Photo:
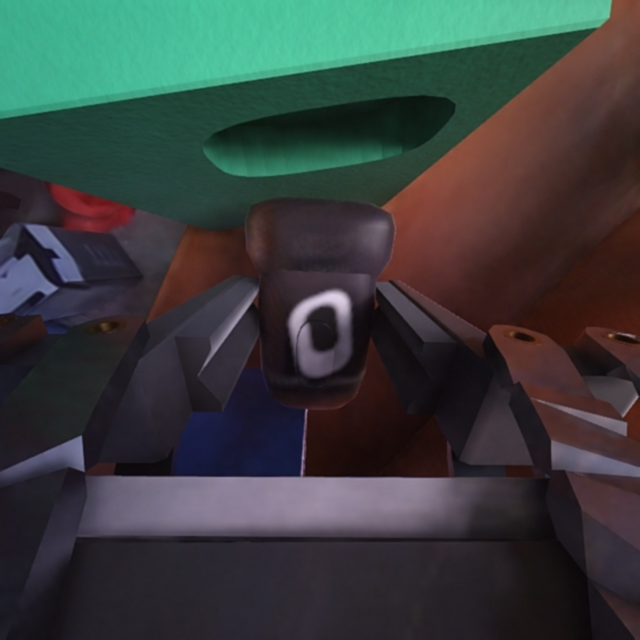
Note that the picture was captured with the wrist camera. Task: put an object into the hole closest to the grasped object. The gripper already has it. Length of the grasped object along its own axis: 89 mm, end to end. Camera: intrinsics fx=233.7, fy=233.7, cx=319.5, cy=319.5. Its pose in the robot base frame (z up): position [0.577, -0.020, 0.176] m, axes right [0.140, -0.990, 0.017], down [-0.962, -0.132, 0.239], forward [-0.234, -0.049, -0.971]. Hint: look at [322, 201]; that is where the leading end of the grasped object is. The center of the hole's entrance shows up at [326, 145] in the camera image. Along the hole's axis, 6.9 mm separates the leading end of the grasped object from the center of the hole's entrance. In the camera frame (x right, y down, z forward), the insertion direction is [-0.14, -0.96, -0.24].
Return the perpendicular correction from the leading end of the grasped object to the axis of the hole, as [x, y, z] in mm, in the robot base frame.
[0.4, -1.3, 25.3]
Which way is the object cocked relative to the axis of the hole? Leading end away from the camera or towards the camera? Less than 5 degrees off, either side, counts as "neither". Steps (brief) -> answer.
If it were straight, the object would be seen about 77° from end-on
It's seen about 85° from end-on
Its rear end leans 85 - 77 = 8° away from the camera, so its leading end points towards the camera
So: Towards
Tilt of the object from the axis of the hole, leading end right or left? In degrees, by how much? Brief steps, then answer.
Leading end at [322, 201]
50 mm back along its center line: [315, 327]
If it were straight, that would be at [338, 332]
The difference has a component of 23.1 px left
At about 2.33 px/mm, that's 23.1 / 2.33 = 9.9 mm
Its rear end leans asin(9.9 / 50) = 11° that way, so its leading end points right
So: 11 degrees right
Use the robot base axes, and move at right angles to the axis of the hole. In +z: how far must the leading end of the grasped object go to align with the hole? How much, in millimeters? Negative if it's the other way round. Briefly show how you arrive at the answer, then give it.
Move right ≈ 3.2 mm, along [0.27, -0.96, 0.07]
Move away from the camera ≈ -25.2 mm, along [0.02, -0.07, -1.00]
z: 3.2 × 0.07 + -25.2 × -1.0 = 25.4 mm
So: 25.4
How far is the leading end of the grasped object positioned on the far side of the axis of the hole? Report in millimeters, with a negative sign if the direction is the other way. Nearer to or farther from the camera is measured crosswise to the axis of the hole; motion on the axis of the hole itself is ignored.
25.2
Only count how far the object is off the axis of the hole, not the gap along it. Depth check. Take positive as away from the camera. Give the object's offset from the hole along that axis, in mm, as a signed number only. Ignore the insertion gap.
+25.2
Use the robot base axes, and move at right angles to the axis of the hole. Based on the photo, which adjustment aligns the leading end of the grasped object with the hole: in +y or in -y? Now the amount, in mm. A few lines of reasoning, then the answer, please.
Move right ≈ 3.2 mm, along [0.27, -0.96, 0.07]
Move away from the camera ≈ -25.2 mm, along [0.02, -0.07, -1.00]
y: 3.2 × -0.96 + -25.2 × -0.07 = -1.3 mm
So: 1.3 mm -y
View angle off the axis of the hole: 68 degrees
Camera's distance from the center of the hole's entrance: 7.3 cm
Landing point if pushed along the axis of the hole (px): [319, 180]
